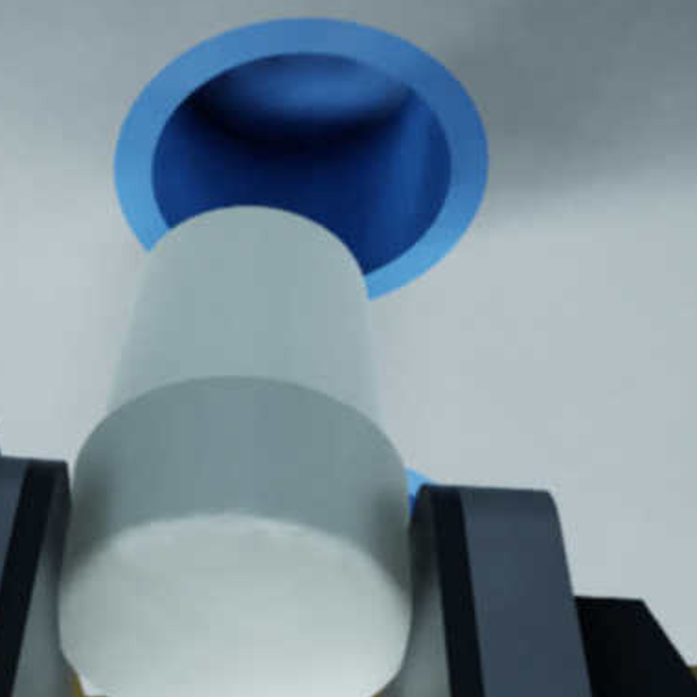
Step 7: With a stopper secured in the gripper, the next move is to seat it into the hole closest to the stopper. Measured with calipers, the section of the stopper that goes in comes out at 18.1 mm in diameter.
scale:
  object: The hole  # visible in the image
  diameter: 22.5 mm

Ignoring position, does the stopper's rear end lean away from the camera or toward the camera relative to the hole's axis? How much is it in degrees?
3.9 deg toward

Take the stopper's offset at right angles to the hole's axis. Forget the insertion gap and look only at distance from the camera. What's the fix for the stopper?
Move it toward the camera.

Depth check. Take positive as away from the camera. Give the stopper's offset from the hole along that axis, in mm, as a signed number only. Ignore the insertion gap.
+3

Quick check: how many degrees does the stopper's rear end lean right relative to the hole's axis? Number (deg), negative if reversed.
-2.2

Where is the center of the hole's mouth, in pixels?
(301, 179)

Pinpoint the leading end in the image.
(251, 292)

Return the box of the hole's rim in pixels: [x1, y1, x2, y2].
[151, 52, 451, 287]

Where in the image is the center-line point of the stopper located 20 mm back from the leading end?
(240, 503)

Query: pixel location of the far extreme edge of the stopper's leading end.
(255, 375)

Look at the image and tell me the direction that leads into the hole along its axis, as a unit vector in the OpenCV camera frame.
[-0.02, -0.74, 0.67]

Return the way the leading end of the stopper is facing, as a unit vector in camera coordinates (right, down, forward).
[0.02, -0.69, 0.72]

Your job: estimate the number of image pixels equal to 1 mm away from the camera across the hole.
10.4

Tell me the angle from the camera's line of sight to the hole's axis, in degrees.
39.5

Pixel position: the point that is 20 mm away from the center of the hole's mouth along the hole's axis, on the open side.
(310, 376)

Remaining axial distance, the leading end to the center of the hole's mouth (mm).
9 mm

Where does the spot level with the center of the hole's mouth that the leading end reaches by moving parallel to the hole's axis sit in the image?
(251, 208)

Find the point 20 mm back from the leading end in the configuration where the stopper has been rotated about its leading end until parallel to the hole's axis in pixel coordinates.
(253, 517)

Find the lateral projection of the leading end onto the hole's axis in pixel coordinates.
(305, 264)
